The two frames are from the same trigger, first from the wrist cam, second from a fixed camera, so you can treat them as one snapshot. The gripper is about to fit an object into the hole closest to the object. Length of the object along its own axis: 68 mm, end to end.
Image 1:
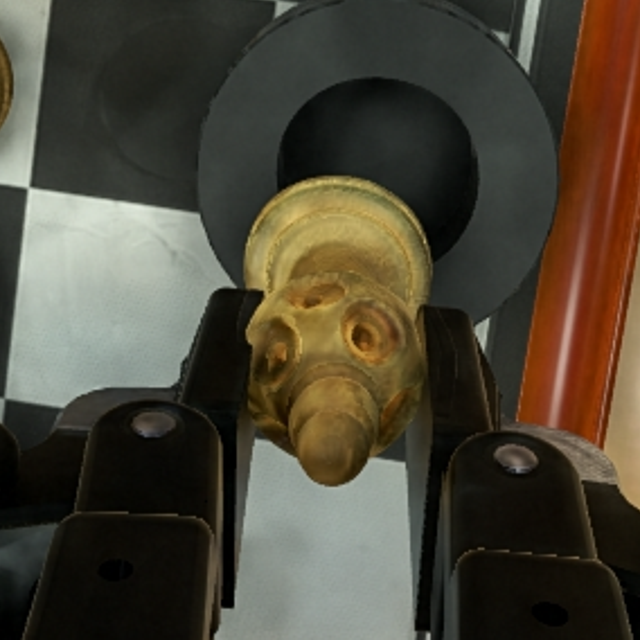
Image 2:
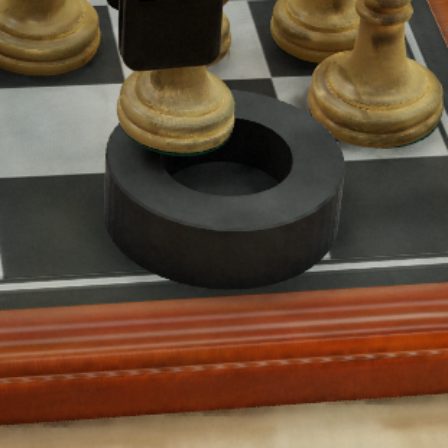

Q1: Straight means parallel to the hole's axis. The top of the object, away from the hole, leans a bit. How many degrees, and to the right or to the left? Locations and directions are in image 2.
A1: 3° to the right
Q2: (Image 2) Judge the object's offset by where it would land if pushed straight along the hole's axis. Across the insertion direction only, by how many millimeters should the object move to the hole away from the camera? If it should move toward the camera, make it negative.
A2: -1.9 mm
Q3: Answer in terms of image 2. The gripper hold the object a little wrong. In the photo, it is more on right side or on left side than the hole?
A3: Left side
